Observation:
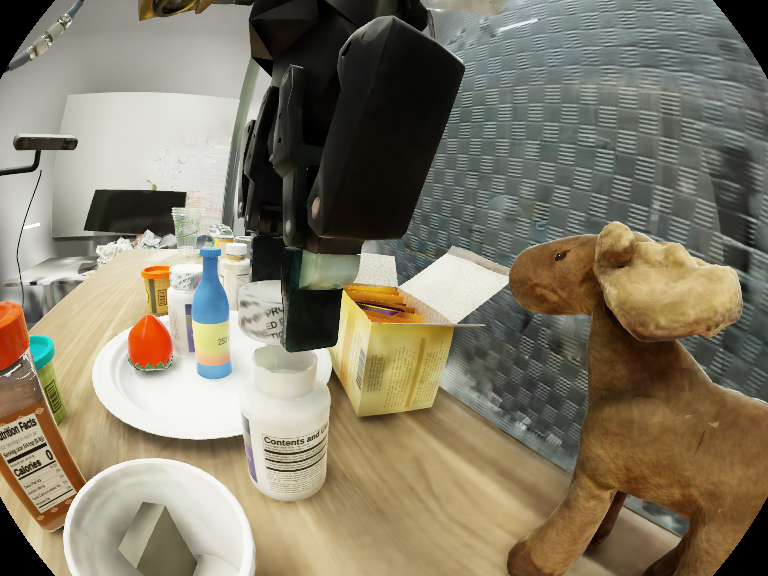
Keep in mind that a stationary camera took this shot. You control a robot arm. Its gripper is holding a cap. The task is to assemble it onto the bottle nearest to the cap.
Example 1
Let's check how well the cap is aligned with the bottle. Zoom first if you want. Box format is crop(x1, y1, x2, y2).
crop(220, 290, 350, 420)
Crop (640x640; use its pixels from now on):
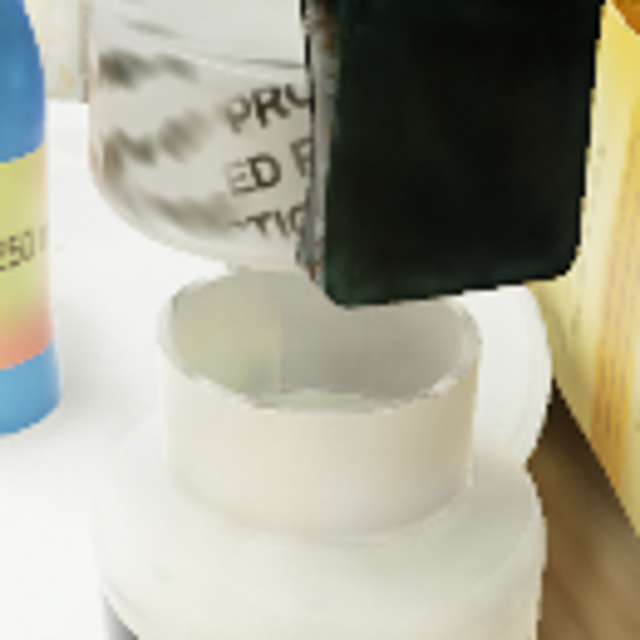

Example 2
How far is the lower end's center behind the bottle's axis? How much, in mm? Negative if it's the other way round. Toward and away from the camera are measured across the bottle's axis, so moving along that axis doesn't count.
-1

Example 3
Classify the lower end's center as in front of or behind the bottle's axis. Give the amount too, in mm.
In front, 1 mm

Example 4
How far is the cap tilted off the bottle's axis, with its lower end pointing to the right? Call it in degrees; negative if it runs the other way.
0

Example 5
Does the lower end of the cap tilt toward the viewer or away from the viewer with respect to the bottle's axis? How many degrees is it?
Toward, 1 degree

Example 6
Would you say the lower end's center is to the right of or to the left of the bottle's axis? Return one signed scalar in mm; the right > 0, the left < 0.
-2

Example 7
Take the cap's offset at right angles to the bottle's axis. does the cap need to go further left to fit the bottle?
no
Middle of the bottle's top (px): [318, 328]
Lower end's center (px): [301, 186]
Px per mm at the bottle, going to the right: 10.5
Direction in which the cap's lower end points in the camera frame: [-0.14, 0.97, 0.22]
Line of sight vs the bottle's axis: 62 degrees
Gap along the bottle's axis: 15 mm
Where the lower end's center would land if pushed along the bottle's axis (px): [298, 332]
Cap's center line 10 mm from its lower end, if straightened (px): [305, 79]
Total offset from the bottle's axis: 2 mm
